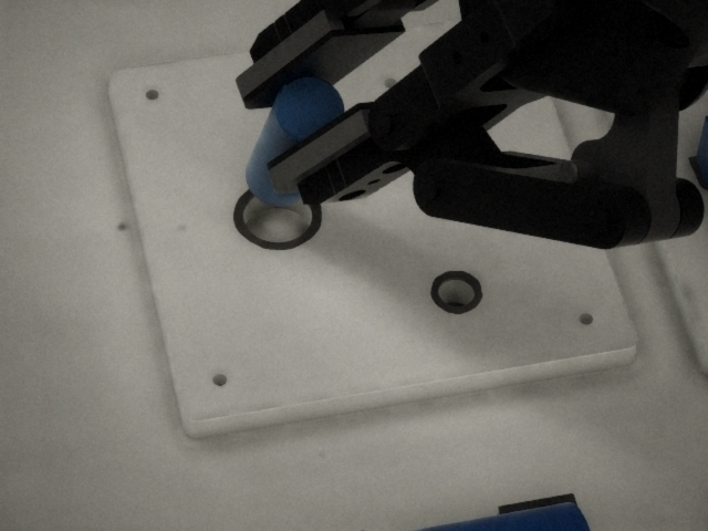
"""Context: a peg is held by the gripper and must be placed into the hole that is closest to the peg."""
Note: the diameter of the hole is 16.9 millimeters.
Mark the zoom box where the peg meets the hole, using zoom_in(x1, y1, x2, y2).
zoom_in(90, 0, 480, 390)
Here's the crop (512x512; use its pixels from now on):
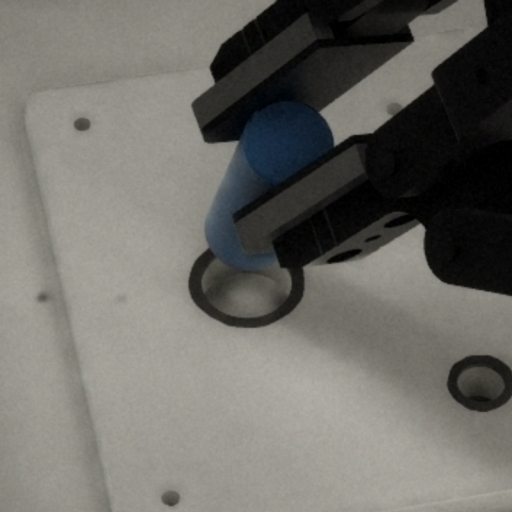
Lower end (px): (246, 230)
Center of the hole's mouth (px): (246, 282)
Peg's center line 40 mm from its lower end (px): (280, 161)
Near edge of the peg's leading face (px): (243, 271)
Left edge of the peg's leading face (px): (203, 227)
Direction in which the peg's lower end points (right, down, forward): [-0.18, 0.27, 0.95]
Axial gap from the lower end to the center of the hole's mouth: 15.7 mm
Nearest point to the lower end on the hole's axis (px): (247, 229)
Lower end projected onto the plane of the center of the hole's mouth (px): (245, 282)
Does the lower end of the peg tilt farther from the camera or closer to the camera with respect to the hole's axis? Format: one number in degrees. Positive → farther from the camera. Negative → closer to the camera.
21
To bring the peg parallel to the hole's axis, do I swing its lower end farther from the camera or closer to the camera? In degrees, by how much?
Closer, 21 deg
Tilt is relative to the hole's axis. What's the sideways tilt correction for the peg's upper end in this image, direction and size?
Left, 8°
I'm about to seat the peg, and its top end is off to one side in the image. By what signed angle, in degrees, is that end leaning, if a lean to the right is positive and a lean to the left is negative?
8°
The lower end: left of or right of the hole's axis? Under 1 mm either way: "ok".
ok
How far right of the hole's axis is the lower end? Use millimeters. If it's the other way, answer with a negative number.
-0.2
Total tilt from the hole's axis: 23 deg
